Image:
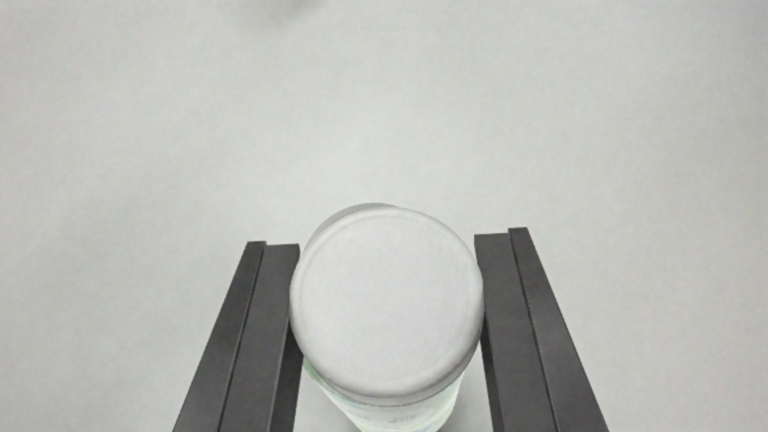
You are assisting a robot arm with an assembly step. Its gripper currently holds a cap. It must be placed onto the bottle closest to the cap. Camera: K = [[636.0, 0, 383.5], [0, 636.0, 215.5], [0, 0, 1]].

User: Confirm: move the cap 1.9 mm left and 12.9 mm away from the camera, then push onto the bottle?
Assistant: Yes. It's already straight, so go ahead.
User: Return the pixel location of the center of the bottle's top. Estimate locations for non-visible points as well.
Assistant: [371, 269]
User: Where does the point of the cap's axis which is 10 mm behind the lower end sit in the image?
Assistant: [386, 299]
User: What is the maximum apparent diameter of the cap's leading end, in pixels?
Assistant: 186
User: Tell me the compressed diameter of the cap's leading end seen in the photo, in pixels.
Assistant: 181
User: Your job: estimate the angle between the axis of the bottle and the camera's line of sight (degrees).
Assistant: 19
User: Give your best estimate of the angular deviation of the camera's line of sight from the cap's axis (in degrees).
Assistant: 15
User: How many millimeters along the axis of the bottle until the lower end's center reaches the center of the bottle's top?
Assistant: 7.3 mm
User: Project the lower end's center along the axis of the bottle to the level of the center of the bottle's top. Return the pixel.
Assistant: [391, 319]
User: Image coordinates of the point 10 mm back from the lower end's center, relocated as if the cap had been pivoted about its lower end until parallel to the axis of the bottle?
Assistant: [386, 298]
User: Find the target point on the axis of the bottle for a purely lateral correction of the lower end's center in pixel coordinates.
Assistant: [369, 258]
